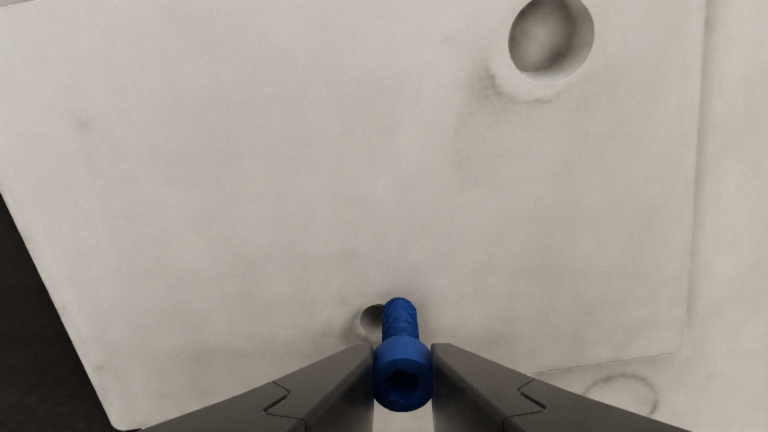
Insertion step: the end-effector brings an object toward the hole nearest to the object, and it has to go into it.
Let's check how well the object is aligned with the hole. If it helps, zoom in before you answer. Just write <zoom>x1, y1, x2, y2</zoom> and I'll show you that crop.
<zoom>320, 240, 500, 420</zoom>
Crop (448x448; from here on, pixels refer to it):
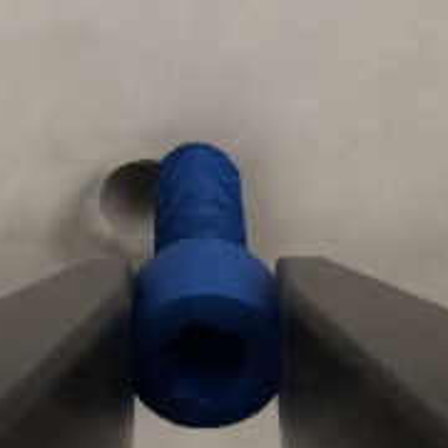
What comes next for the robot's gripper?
Tilt the object's tail end 4° away from the camera, pivoting on its leading end. Shift the object 5.1 mm left and 3.1 mm away from the camera. Then guide it straight in.
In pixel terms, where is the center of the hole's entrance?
[146, 200]
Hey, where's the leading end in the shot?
[197, 180]
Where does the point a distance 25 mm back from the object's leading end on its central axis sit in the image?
[205, 339]
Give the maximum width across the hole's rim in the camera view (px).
91 px
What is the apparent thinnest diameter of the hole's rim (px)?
77 px
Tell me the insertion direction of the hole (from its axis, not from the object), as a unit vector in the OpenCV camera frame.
[-0.01, -0.40, 0.92]
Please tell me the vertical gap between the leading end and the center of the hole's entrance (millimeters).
1.5 mm
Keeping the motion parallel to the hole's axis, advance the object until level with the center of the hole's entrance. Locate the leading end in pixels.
[196, 171]
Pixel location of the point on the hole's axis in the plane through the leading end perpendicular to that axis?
[146, 209]
